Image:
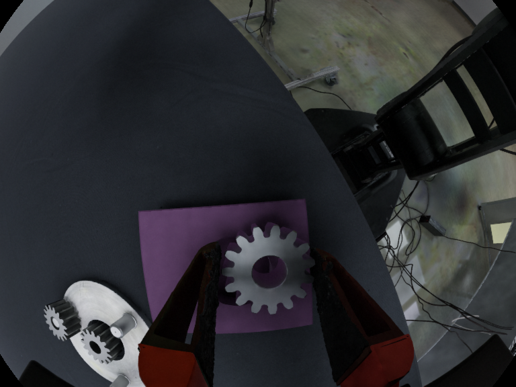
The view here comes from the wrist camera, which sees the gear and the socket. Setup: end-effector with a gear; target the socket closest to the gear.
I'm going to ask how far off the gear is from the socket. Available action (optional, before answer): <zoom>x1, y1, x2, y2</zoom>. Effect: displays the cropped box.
<zoom>150, 150, 360, 360</zoom>
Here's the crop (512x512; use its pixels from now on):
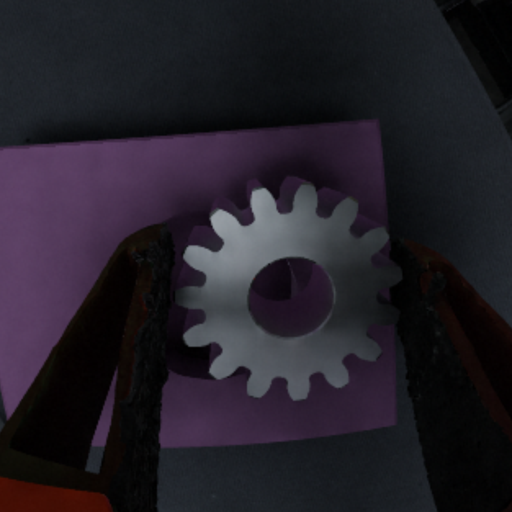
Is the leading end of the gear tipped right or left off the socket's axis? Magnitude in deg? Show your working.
Leading end at (278, 268)
20 mm back along its center line: (288, 291)
If it were straight, that would be at (286, 288)
The difference has a component of 2.9 px right
At about 5.34 px/mm, that's 2.9 / 5.34 = 0.5 mm
Its rear end leans asin(0.5 / 20) = 1° that way, so its leading end points left
Final answer: left, 1°
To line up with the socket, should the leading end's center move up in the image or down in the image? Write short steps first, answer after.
Leading end at (278, 268), socket at (207, 298)
Gap along the axis ≈ 16.4 mm
Pushed straight in, it lands at (274, 256)
Its miss has a component of 42.2 px up in the image
Scale that way ≈ 3.74 px/mm
Offset = 42.2 / 3.74 = 11.3 mm
Final answer: down
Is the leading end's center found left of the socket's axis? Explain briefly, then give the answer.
Leading end at (278, 268), socket at (207, 298)
Gap along the axis ≈ 16.4 mm
Pushed straight in, it lands at (274, 256)
Its miss has a component of 67.5 px right
Scale that way ≈ 3.89 px/mm
Offset = 67.5 / 3.89 = 17.4 mm
Final answer: no
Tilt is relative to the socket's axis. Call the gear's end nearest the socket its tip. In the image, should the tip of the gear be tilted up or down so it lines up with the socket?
down
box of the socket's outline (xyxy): [118, 210, 296, 380]
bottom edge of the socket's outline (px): (208, 380)
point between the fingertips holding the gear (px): (284, 261)
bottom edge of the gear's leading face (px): (278, 354)
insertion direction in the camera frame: [-0.04, 0.13, 0.99]
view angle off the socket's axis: 15°
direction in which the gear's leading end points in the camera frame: [-0.07, 0.09, 0.99]
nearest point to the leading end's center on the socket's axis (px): (202, 315)
